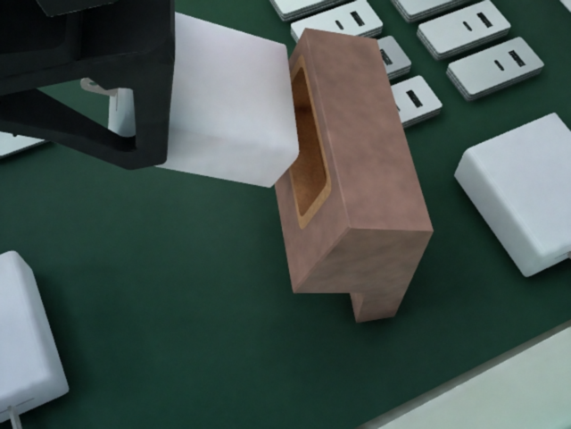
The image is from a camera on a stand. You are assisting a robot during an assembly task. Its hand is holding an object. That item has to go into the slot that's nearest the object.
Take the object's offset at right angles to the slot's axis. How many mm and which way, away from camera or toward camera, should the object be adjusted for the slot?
8.8 mm toward the camera.
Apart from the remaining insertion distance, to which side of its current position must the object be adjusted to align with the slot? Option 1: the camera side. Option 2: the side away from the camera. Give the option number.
1
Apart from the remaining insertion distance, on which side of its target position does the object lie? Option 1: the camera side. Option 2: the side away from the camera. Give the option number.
2
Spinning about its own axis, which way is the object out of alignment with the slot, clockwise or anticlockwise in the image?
It's out clockwise.
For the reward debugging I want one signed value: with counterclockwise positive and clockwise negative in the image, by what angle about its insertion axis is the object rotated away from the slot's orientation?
-2°
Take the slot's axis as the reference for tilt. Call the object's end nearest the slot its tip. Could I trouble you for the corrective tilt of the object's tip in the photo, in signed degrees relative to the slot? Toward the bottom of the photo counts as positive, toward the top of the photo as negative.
-7°
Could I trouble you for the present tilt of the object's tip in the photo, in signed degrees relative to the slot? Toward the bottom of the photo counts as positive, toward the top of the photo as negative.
+7°
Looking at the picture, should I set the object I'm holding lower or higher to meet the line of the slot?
lower
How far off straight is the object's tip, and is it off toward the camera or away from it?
4°, away from the camera
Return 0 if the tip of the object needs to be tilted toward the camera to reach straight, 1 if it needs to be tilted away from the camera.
0
